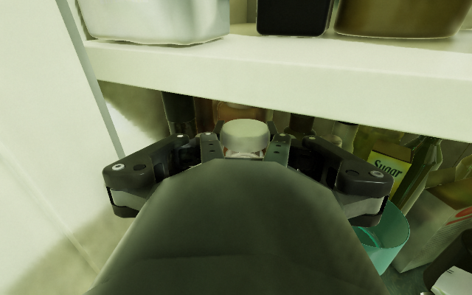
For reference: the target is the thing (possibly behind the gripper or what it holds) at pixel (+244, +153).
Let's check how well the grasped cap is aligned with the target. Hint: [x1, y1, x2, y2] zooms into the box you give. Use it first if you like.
[190, 110, 290, 210]
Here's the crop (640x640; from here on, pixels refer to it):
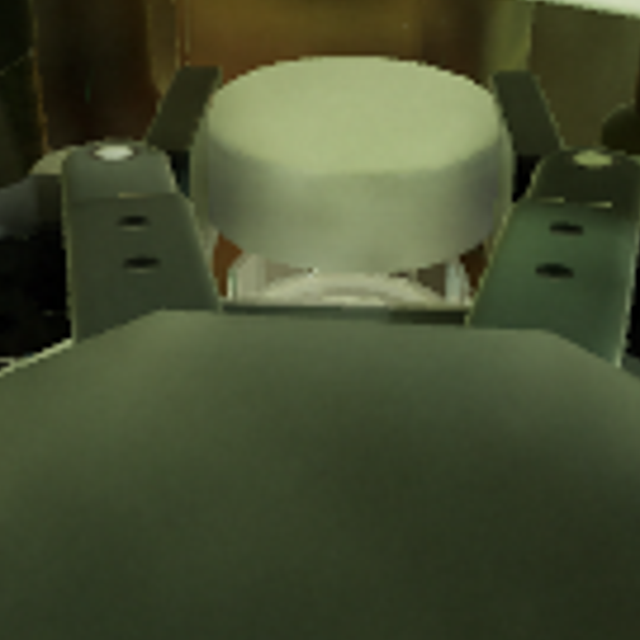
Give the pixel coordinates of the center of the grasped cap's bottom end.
[352, 201]
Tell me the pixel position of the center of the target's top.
[348, 279]
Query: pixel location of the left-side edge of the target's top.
[227, 276]
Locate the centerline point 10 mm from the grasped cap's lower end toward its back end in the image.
[354, 134]
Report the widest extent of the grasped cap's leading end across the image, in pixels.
296
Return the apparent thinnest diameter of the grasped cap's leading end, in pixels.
134
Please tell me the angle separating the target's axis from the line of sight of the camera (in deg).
54.9
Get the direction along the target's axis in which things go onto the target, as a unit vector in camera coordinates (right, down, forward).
[0.00, 0.84, 0.55]
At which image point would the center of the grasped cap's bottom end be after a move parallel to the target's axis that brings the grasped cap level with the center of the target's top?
[350, 280]
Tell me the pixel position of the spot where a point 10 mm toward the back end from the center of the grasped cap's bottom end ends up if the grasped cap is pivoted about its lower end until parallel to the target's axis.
[353, 137]
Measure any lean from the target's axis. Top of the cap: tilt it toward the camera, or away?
Toward
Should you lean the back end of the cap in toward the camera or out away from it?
toward
